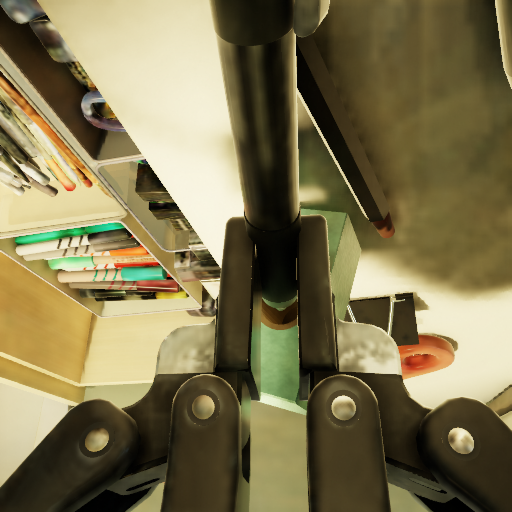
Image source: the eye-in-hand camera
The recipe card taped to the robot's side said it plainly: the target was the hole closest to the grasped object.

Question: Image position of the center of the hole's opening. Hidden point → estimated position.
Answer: (282, 302)

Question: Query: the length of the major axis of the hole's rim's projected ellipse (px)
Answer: 46 px

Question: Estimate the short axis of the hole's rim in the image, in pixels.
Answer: 41 px

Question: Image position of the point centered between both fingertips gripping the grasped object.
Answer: (276, 238)

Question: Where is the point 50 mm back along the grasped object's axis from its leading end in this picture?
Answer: (270, 189)

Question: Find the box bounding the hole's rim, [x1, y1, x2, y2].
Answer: [260, 281, 304, 324]

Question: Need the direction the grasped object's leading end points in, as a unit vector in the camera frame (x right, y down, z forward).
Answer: [0.09, 0.56, 0.82]

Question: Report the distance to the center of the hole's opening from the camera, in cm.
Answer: 14.5 cm

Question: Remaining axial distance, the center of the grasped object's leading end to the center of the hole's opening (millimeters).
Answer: 2.7 mm

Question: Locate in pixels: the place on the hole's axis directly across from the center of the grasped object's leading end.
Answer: (279, 299)

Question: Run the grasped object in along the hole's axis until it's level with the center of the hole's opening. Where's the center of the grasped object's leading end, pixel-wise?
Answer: (283, 310)

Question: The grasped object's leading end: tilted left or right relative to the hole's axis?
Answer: Left

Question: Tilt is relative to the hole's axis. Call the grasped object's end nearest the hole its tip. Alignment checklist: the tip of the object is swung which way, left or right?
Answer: left

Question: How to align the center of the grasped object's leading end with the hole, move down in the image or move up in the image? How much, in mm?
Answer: Up, 2.5 mm

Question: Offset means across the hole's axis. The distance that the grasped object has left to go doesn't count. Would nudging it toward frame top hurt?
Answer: No

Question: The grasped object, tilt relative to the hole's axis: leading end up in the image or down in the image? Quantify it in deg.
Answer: Down, 7°

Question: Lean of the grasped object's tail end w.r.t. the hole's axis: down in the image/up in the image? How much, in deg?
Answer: Up, 7°
